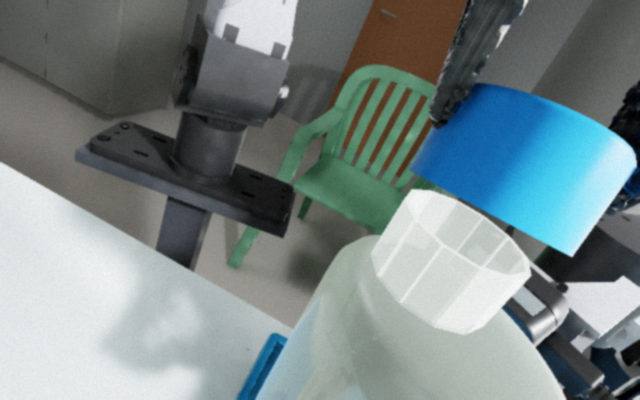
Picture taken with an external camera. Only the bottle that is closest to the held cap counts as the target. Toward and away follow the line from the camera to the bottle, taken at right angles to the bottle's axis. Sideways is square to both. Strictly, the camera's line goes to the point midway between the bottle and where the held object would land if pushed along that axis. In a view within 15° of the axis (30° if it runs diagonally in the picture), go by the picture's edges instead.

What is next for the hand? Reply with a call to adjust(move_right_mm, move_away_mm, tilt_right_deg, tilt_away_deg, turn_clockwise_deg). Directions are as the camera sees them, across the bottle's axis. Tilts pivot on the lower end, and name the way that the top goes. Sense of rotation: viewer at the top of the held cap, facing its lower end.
adjust(-0.3, 0.3, 5, -16, 0)

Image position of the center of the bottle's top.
(466, 228)

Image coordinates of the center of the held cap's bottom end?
(482, 209)

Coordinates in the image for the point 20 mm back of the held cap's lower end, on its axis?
(533, 130)

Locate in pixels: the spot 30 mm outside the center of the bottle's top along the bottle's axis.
(553, 113)

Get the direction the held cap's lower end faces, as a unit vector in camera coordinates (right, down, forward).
[-0.46, 0.87, 0.19]

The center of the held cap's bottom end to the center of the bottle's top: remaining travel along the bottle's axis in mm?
6.2 mm

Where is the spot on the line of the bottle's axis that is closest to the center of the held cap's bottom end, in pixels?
(481, 208)

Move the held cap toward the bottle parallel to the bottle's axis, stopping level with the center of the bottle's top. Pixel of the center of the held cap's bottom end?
(467, 229)
